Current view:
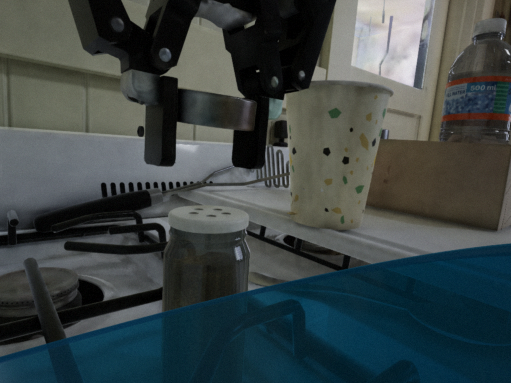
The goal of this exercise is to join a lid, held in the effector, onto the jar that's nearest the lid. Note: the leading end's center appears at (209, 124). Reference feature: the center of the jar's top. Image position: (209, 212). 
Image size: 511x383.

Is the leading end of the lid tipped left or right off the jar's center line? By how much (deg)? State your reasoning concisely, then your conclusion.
Leading end at (209, 124)
10 mm back along its center line: (211, 103)
If it were straight, that would be at (210, 103)
The difference has a component of 1.3 px right
At about 2.09 px/mm, that's 1.3 / 2.09 = 0.6 mm
Its upper end leans asin(0.6 / 10) = 3° that way, so its leading end points left
Answer: 3° left

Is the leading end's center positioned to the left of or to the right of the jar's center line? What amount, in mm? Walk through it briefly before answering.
Leading end at (209, 124), jar at (209, 212)
Gap along the axis ≈ 42.9 mm
Pushed straight on, it lands at (205, 210)
Its miss has a component of 3.8 px left
Scale that way ≈ 2.01 px/mm
Offset = 3.8 / 2.01 = 1.9 mm
Answer: 1.9 mm left

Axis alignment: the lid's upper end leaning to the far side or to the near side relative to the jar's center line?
near side

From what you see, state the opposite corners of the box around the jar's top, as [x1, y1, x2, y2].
[168, 205, 248, 221]

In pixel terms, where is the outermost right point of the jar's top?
(248, 213)

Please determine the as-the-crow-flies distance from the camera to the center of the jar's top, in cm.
16.5 cm

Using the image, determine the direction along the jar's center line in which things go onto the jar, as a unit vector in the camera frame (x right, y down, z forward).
[-0.06, 0.99, 0.14]

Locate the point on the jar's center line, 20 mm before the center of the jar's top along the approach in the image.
(211, 172)

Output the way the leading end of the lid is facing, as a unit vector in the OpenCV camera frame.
[-0.14, 0.97, 0.22]

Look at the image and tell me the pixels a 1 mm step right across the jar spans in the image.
2.0

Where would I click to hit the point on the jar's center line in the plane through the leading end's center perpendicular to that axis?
(213, 124)
